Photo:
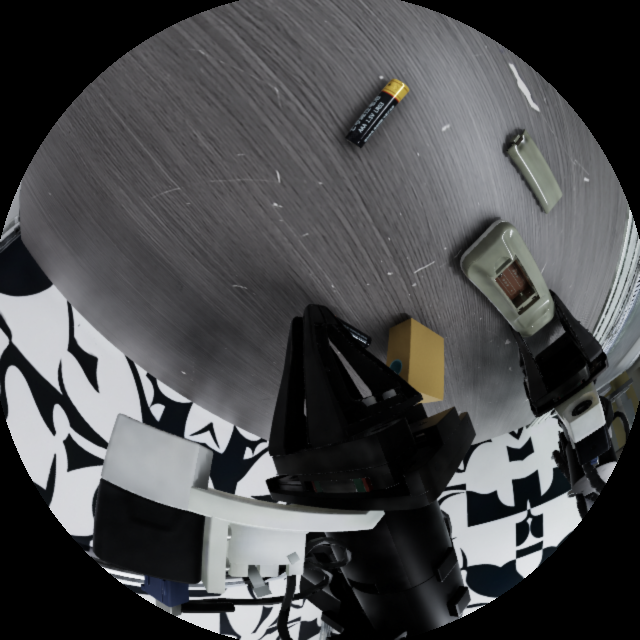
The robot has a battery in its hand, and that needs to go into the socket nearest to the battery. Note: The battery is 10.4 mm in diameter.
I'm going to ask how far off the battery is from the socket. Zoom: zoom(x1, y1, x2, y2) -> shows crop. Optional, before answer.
zoom(330, 310, 430, 410)
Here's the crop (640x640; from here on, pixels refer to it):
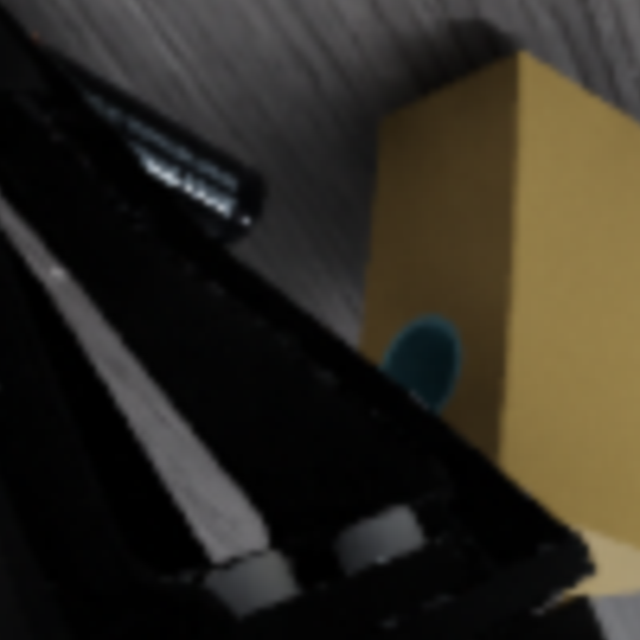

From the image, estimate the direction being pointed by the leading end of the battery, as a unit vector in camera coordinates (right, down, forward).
[0.80, 0.45, 0.40]

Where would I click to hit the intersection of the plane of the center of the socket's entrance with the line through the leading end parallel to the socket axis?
(406, 286)

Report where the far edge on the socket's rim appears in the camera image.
(388, 359)

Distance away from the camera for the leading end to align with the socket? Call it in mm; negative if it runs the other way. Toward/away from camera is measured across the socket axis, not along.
-9

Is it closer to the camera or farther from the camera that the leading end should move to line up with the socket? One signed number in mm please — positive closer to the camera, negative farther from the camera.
+9

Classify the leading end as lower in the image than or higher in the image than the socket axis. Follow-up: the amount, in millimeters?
9 mm higher

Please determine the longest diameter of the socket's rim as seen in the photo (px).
106

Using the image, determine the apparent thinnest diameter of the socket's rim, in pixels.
66

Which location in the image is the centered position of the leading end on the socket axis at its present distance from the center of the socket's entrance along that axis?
(242, 299)

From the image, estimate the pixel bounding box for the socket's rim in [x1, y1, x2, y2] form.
[381, 323, 455, 423]

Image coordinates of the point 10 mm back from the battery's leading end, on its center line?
(173, 172)

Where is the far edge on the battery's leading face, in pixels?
(212, 198)

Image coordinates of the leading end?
(237, 208)

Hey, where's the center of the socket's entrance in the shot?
(417, 373)
